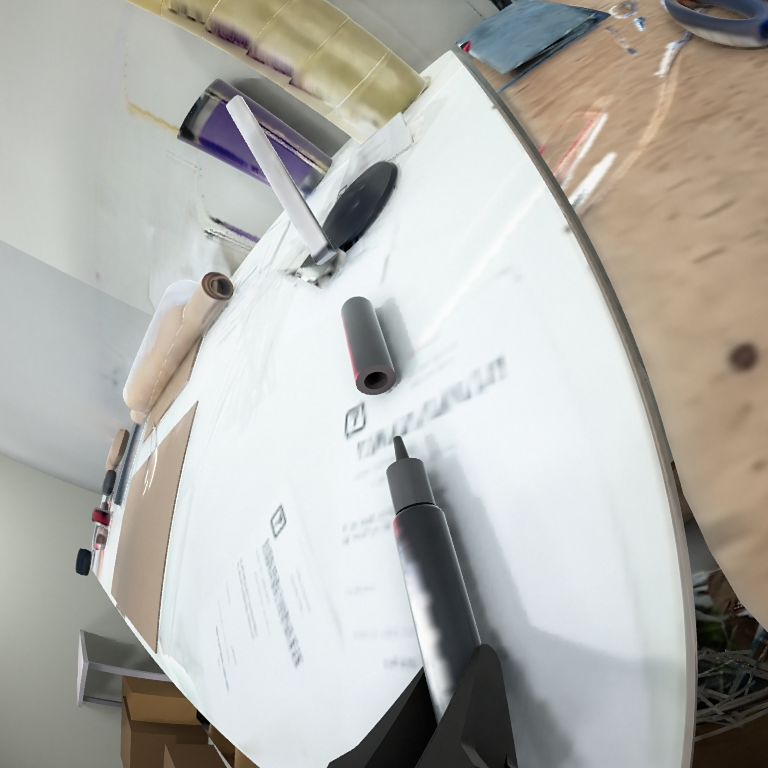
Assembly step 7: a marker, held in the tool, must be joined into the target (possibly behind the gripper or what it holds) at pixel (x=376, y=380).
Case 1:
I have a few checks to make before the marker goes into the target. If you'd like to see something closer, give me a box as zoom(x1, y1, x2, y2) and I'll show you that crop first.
zoom(290, 310, 520, 540)
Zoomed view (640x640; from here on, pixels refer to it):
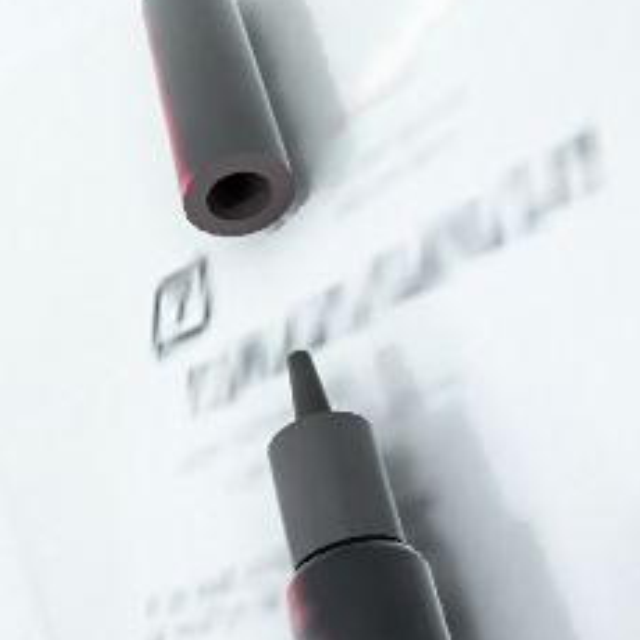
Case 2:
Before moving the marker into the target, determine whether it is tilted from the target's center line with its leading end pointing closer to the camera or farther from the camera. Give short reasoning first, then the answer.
Leading end at [298, 356]
30 mm back along its center line: [357, 587]
If it were straight, that would be at [365, 591]
The difference has a component of 5.7 px closer to the camera
At about 3.83 px/mm, that's 5.7 / 3.83 = 1.5 mm
Its rear end leans asin(1.5 / 30) = 3° that way, so its leading end points farther from the camera
=> farther
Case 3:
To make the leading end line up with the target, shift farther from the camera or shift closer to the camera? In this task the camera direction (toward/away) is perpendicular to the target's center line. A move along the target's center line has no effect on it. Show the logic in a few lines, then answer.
Leading end at [298, 356], target at [239, 196]
Gap along the axis ≈ 28.8 mm
Pushed straight in, it lands at [249, 183]
Its miss has a component of 10.4 px closer to the camera
Scale that way ≈ 5.31 px/mm
Offset = 10.4 / 5.31 = 2.0 mm
=> farther
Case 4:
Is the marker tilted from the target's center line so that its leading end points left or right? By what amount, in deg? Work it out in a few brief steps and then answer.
Leading end at [298, 356]
30 mm back along its center line: [357, 587]
If it were straight, that would be at [365, 591]
The difference has a component of 7.1 px left
At about 10.21 px/mm, that's 7.1 / 10.21 = 0.7 mm
Its rear end leans asin(0.7 / 30) = 1° that way, so its leading end points right
=> right, 1°
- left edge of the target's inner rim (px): [206, 205]
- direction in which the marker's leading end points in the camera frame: [-0.17, -0.67, 0.72]
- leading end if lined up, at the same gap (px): [286, 369]
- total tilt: 3°
